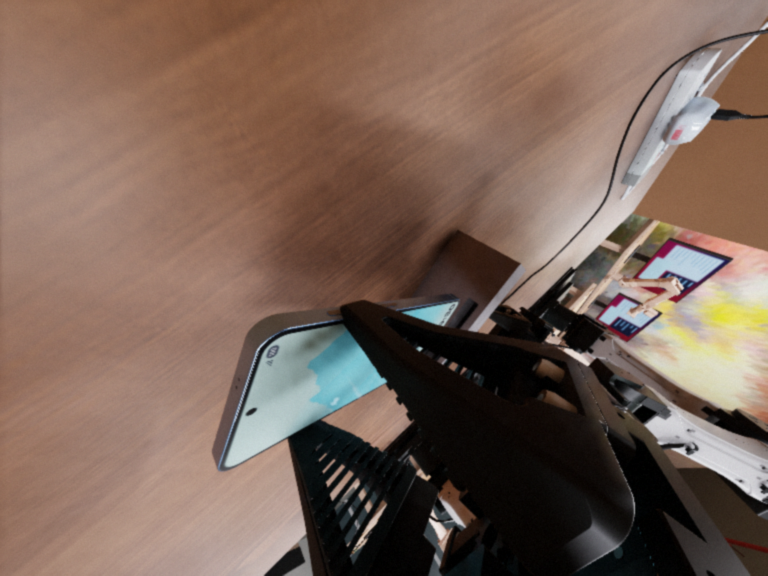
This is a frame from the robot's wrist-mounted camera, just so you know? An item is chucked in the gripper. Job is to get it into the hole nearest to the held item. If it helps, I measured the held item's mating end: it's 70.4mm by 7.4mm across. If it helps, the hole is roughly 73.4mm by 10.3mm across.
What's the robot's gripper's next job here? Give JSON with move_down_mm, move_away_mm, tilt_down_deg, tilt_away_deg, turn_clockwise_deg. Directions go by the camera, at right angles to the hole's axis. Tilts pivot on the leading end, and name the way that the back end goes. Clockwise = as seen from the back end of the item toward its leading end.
{"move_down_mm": 1.5, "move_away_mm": 0.9, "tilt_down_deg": -11, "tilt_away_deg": 0, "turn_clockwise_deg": 0}
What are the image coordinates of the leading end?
(435, 331)
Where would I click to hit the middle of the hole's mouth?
(448, 334)
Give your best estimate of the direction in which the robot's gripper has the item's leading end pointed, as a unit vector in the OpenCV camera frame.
[0.61, -0.02, 0.79]
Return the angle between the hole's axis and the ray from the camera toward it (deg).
23
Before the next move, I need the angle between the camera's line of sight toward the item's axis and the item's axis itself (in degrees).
28
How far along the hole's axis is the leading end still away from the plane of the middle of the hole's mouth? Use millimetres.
27.7 mm
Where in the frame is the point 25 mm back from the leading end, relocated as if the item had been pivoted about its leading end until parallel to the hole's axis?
(419, 331)
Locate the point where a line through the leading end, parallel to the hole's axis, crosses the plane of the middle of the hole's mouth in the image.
(449, 332)
